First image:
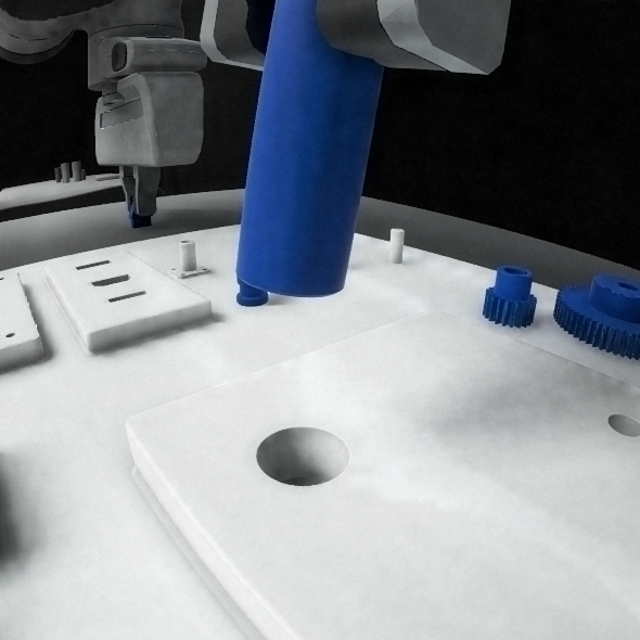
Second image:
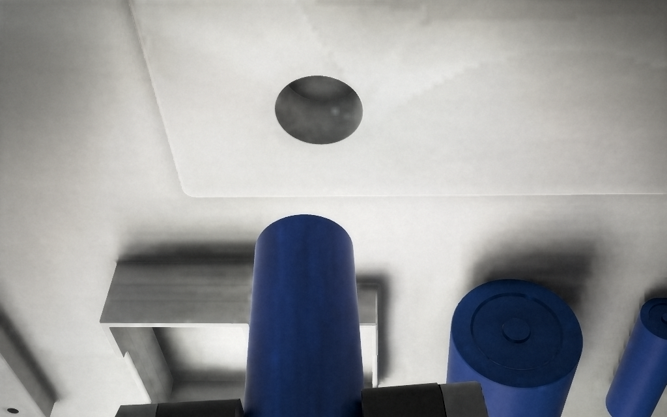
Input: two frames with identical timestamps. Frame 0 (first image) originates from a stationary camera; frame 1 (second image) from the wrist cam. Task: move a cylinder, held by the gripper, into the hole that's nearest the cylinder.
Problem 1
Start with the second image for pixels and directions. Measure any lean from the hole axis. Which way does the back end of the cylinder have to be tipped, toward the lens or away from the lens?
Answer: Away from the lens

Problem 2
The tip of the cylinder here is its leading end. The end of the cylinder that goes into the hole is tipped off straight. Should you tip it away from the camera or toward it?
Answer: toward

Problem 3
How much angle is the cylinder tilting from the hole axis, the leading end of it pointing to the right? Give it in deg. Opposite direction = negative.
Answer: -3

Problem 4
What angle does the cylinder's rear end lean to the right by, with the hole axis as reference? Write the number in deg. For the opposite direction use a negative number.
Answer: 3

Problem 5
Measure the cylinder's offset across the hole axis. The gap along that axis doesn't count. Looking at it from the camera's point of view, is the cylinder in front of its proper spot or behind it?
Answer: behind

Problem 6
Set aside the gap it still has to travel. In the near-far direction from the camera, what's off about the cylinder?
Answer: It's too far from the camera.
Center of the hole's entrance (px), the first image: [303, 453]
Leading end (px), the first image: [289, 279]
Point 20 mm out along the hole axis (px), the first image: [303, 356]
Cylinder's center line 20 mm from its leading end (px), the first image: [311, 143]
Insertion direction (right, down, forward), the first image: [-0.02, 0.92, 0.40]
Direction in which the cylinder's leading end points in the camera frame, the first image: [-0.16, 0.91, 0.38]
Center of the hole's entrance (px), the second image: [318, 111]
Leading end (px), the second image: [304, 249]
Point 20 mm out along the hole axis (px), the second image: [313, 185]
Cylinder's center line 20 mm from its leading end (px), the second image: [304, 345]
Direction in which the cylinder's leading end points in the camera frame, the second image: [-0.03, -0.64, 0.77]
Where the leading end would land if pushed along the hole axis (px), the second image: [315, 119]
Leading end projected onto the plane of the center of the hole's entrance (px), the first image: [292, 455]
